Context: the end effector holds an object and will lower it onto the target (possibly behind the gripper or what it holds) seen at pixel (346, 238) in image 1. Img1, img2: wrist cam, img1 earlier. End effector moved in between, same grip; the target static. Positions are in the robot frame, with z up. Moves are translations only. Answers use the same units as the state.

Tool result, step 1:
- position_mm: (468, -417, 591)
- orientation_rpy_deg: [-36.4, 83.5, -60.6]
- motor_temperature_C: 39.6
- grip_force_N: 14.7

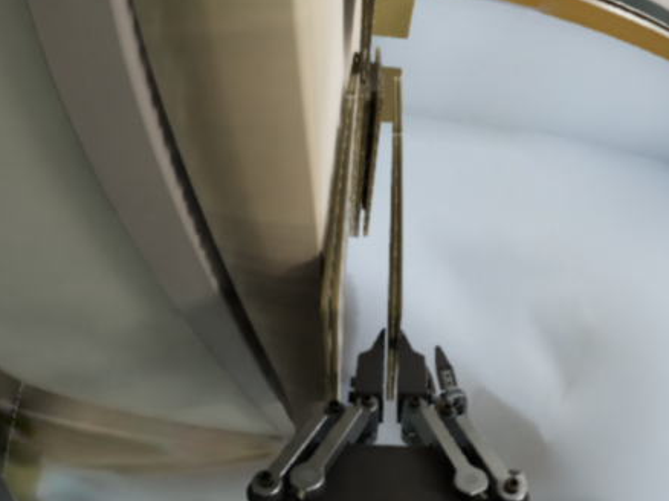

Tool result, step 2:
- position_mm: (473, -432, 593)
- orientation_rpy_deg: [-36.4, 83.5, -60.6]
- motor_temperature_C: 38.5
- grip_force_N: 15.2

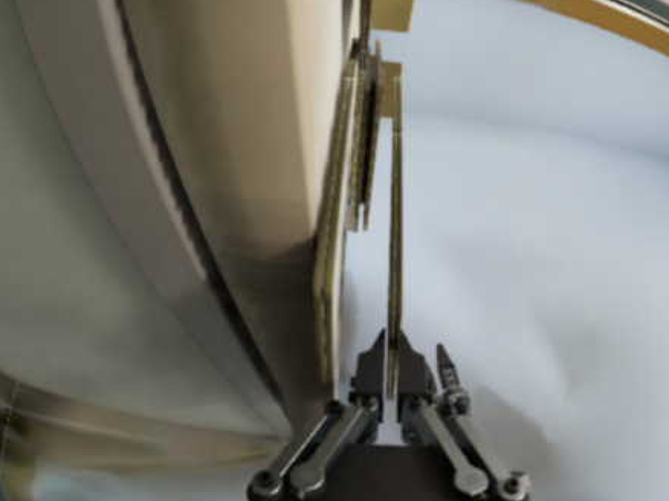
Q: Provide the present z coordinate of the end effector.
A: 593
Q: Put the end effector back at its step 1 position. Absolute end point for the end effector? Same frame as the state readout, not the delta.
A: (468, -417, 591)
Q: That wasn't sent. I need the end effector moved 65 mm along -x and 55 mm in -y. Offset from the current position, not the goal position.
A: (-65, -55, 0)
